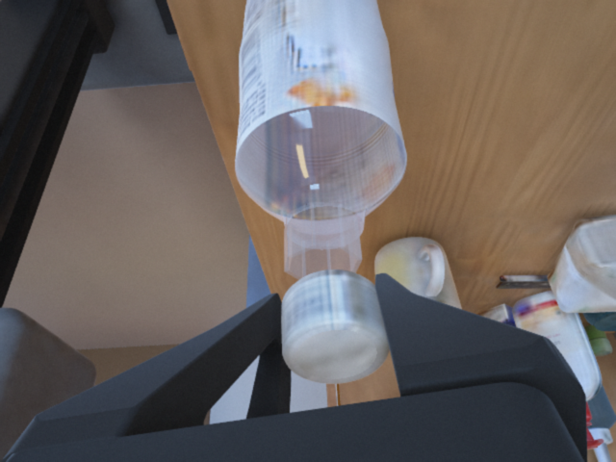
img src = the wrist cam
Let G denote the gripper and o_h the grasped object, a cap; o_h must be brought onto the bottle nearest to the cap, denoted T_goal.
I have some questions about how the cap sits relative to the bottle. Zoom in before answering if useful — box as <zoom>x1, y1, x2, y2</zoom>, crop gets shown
<zoom>220, 220, 410, 410</zoom>
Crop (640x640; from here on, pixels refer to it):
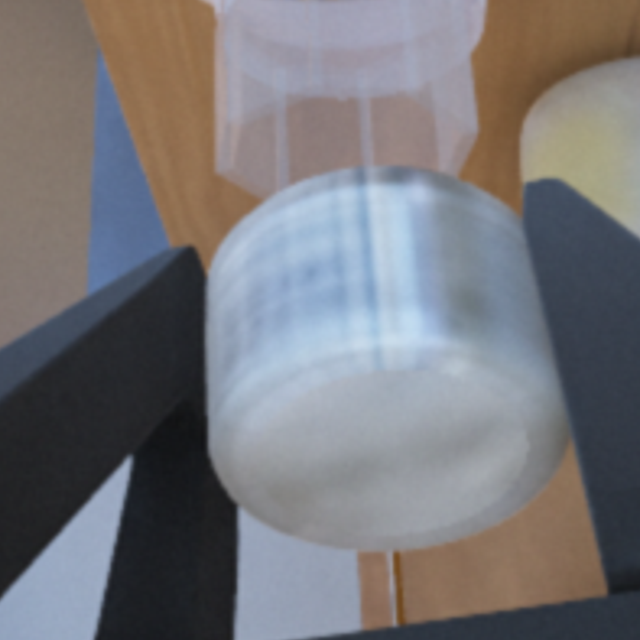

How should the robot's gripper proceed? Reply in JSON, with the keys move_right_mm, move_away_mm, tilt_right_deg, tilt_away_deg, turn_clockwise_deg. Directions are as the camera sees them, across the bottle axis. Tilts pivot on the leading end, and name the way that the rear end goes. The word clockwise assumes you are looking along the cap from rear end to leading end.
{"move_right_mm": -1.9, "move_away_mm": -2.7, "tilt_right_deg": -1, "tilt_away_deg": 17, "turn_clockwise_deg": 0}
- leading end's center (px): (374, 272)
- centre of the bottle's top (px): (345, 153)
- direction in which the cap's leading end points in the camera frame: [-0.03, -0.63, 0.77]
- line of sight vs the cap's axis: 48 degrees

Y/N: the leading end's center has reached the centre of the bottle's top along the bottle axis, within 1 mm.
no
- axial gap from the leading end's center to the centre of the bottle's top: 11 mm
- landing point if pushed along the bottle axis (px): (367, 166)
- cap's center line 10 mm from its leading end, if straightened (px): (381, 381)
